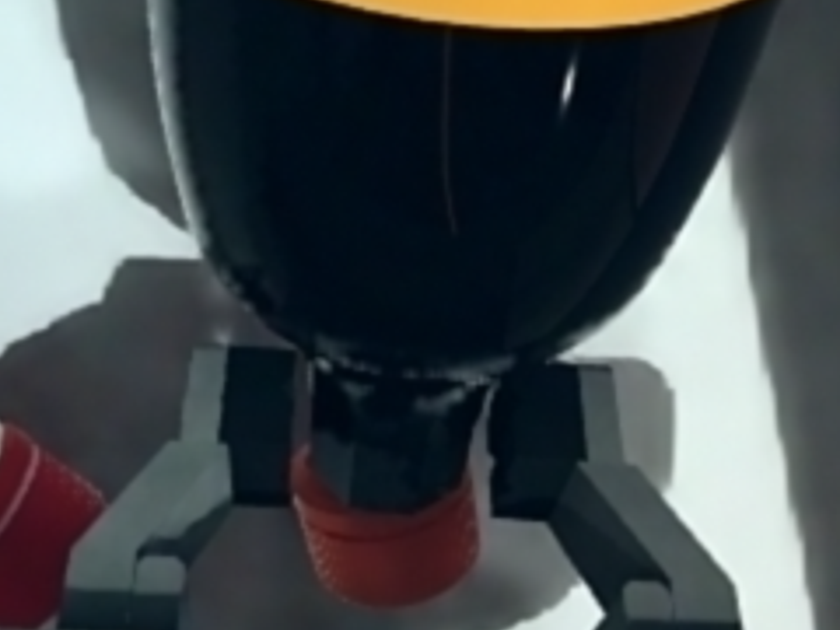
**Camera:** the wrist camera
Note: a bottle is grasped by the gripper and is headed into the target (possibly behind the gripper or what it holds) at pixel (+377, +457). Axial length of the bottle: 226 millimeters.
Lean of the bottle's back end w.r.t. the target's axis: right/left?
right
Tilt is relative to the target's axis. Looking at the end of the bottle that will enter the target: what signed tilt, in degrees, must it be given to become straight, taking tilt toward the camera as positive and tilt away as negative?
16.3°
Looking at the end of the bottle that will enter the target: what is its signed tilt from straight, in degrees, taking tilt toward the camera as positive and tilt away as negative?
-16.3°
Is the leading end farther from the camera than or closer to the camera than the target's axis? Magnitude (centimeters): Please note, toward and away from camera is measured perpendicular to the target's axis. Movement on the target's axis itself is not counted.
closer, 0.9 cm
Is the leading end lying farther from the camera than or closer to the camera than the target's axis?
closer
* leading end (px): (386, 454)
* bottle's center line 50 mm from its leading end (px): (426, 175)
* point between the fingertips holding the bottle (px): (396, 370)
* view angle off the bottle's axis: 42.5 deg
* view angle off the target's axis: 56.9 deg
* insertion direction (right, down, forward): [0.20, 0.82, 0.53]
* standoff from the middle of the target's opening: 0.6 cm
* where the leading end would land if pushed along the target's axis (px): (393, 486)
